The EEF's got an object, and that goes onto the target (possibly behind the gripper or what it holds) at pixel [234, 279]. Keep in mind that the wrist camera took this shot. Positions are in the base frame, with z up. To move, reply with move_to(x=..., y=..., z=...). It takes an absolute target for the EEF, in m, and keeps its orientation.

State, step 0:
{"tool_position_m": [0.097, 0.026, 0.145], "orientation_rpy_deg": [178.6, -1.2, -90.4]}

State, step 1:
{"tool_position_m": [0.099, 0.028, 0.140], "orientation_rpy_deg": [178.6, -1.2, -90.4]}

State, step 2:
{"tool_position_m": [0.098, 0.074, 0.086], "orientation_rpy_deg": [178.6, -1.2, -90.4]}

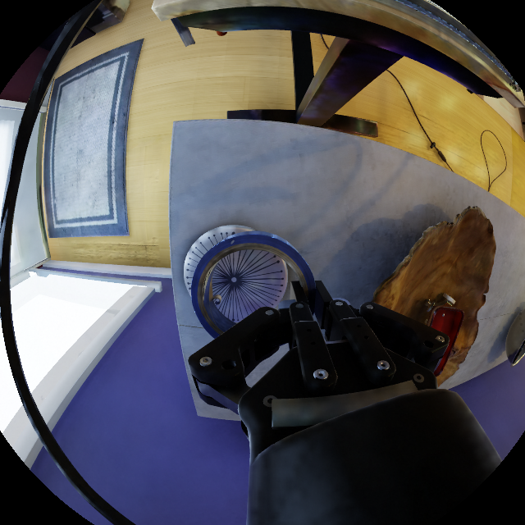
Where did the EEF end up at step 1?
[0.099, 0.028, 0.140]
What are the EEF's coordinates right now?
[0.098, 0.074, 0.086]
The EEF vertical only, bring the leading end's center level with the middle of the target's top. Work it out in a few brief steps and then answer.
Now at [0.098, 0.074, 0.086]
Move by [0.000, 0.000, -0.029]
x: 0.098 + 0.000 = 0.098
y: 0.074 + 0.000 = 0.074
z: 0.086 - 0.029 = 0.057
=> move_to(x=0.098, y=0.074, z=0.057)
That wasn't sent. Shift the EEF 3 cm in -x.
move_to(x=0.068, y=0.074, z=0.086)
